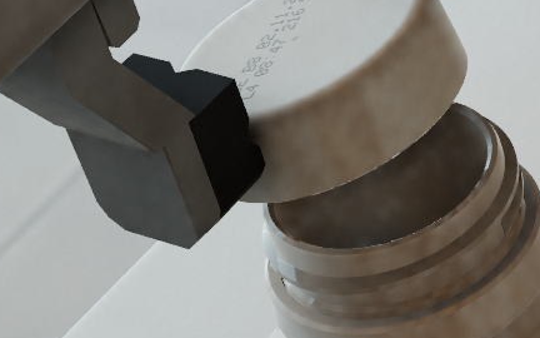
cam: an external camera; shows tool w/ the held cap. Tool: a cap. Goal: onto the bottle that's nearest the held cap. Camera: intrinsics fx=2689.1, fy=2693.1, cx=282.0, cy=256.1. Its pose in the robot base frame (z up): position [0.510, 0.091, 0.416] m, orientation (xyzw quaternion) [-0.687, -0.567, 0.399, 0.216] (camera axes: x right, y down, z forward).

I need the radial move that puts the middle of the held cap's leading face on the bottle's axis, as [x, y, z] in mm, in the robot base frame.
[6.7, 3.7, 0.0]

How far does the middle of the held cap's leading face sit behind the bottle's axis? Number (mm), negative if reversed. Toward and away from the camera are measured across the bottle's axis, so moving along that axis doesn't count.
7.2

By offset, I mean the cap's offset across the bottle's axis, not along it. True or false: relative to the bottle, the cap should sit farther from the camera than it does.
False

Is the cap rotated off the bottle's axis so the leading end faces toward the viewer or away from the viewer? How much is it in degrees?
toward, 6.8°

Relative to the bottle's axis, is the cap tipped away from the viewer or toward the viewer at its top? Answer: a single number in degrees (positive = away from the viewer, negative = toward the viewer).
6.8

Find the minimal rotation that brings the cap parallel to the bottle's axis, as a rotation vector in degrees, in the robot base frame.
[-7, 6, 0]

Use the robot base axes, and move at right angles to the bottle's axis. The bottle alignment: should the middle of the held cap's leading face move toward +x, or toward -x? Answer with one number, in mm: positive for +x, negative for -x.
6.7

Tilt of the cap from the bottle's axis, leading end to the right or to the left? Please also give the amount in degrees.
right, 6.3°

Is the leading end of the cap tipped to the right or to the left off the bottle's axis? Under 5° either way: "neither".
right
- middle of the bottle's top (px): (378,172)
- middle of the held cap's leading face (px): (336,115)
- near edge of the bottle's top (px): (405,242)
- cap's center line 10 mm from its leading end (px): (305,55)
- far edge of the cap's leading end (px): (316,56)
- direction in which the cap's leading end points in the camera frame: [0.42, 0.77, 0.48]
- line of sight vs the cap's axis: 63.4°
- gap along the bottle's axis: 6.1 mm
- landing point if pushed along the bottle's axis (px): (349,150)
